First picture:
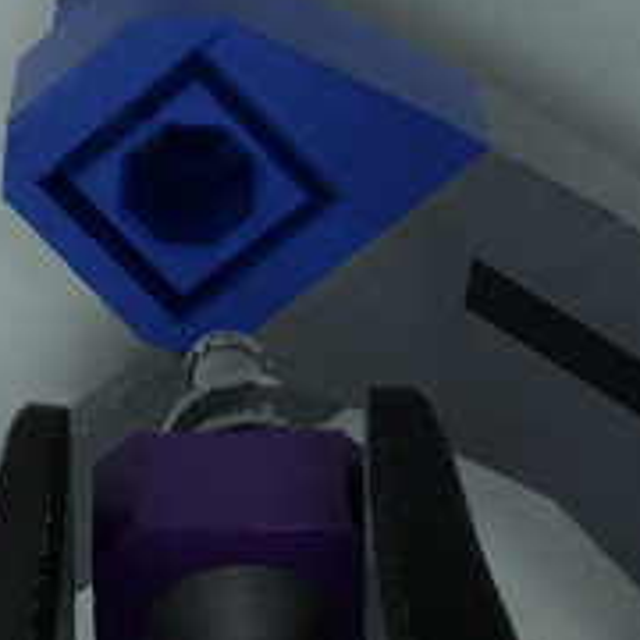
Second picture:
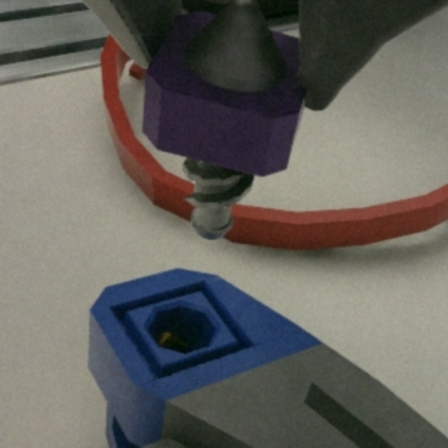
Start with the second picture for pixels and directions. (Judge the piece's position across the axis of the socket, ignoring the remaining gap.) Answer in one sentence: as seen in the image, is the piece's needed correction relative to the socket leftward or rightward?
Its needed correction is leftward.
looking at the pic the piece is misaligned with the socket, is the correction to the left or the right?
to the left
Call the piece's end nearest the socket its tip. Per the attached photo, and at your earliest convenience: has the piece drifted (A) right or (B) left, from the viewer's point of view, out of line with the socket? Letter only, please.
A
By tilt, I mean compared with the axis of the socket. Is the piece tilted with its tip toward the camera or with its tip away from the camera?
It's tilted 7.4° with its tip away from the camera.
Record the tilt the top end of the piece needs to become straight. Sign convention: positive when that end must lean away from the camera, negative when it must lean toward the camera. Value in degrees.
7.4°
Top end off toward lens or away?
toward
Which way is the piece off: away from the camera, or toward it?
toward
